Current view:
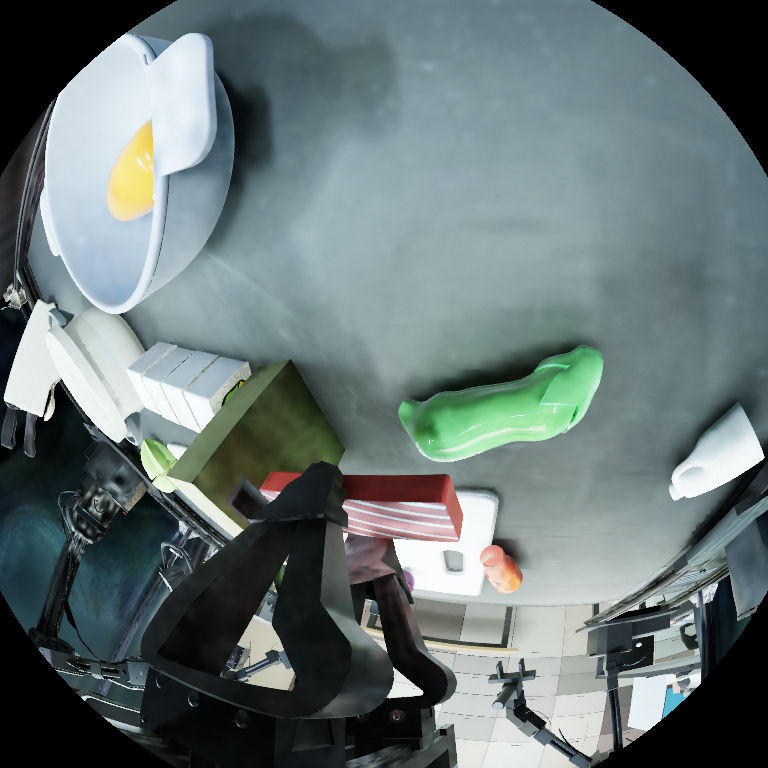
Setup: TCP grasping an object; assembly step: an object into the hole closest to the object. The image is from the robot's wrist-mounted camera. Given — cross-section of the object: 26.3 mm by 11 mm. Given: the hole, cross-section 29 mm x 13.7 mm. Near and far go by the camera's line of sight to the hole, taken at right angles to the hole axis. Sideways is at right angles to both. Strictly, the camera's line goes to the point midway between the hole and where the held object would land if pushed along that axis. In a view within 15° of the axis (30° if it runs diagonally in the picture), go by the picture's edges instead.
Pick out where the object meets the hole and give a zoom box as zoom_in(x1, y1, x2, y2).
zoom_in(190, 270, 570, 650)
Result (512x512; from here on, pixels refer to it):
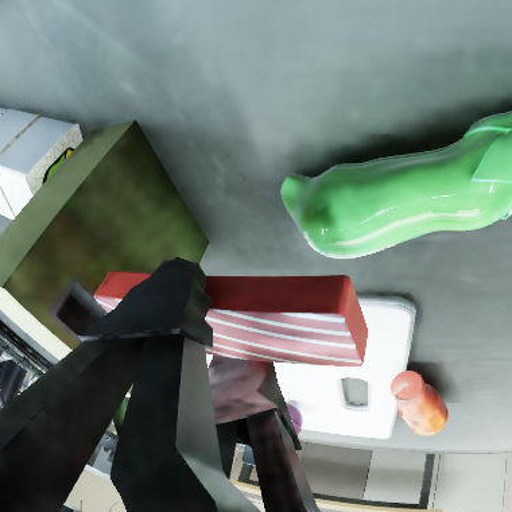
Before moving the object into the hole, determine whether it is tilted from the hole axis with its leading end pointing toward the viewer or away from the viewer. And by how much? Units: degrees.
away, 1°
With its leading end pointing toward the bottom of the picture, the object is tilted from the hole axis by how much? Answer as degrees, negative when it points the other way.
1
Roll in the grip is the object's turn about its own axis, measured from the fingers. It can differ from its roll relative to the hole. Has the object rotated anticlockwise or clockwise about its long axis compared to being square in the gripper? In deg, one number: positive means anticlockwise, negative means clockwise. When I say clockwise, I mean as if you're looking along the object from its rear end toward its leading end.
-1
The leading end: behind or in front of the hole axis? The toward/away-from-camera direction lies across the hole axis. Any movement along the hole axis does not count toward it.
behind
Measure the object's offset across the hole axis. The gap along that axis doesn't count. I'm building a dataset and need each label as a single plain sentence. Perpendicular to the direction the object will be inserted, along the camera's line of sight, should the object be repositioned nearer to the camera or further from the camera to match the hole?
It should be repositioned nearer to the camera.
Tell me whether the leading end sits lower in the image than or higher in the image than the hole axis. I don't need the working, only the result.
higher
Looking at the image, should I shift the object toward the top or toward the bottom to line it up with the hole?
Shift it toward the bottom of the image.
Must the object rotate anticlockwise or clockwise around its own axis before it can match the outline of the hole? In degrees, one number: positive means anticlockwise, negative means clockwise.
2
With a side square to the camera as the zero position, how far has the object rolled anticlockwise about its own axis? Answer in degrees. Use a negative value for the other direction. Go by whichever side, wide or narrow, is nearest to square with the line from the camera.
-31
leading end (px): x=122, y=307
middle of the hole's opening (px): x=92, y=323
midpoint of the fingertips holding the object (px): x=210, y=299
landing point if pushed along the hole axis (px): x=105, y=304
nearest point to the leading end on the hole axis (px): x=109, y=327
